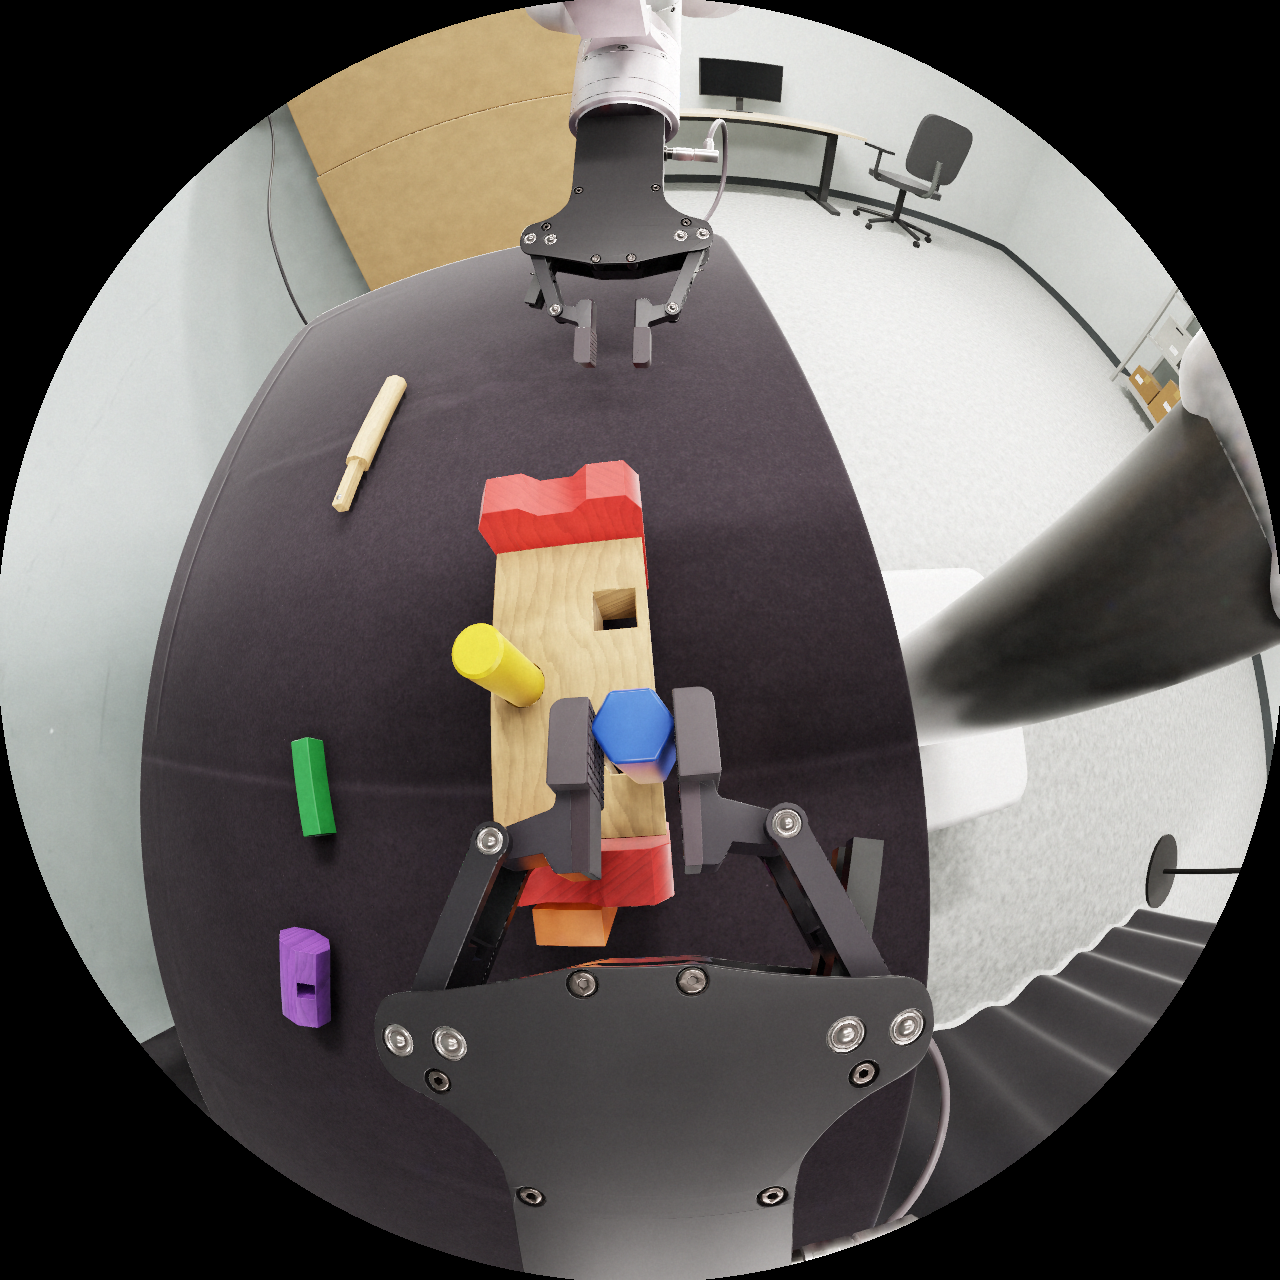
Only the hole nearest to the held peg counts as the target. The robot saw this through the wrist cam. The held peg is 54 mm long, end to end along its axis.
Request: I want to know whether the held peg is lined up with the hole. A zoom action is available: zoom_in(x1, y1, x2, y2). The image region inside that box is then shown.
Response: zoom_in(550, 670, 740, 860)
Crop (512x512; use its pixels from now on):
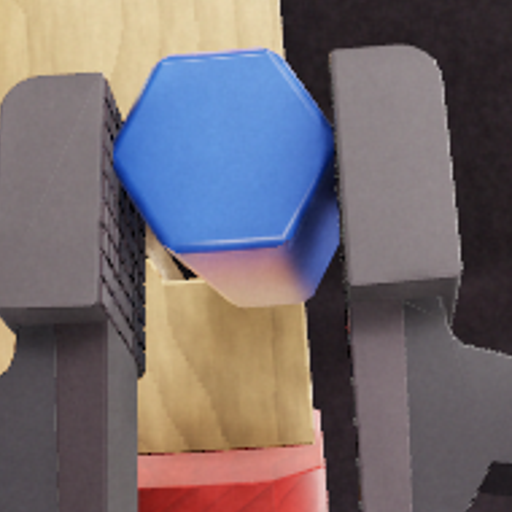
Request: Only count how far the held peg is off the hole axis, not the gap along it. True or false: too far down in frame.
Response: True
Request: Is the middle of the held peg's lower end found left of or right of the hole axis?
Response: right
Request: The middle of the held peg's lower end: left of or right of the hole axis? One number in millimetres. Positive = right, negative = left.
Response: 8.6
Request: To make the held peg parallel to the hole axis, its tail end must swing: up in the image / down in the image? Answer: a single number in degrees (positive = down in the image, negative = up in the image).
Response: 4
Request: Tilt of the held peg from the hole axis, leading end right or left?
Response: right
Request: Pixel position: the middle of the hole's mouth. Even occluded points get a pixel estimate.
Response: [198, 216]
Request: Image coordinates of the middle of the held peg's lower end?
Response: [267, 242]
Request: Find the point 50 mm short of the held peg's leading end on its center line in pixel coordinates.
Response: [226, 157]
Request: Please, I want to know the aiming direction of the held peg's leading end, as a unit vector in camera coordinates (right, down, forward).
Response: [0.08, 0.39, 0.92]
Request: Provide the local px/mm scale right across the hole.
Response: 8.2
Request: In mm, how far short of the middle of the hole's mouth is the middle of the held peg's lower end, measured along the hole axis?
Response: Can't tell exactly when looking along the axis: probably 0 to 14 mm. A side view would help.
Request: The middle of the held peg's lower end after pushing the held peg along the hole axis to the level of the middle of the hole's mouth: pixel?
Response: [269, 245]
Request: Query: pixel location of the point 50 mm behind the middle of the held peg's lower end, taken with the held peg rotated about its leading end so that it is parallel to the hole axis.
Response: [244, 207]
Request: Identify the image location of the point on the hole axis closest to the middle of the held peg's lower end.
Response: [193, 211]
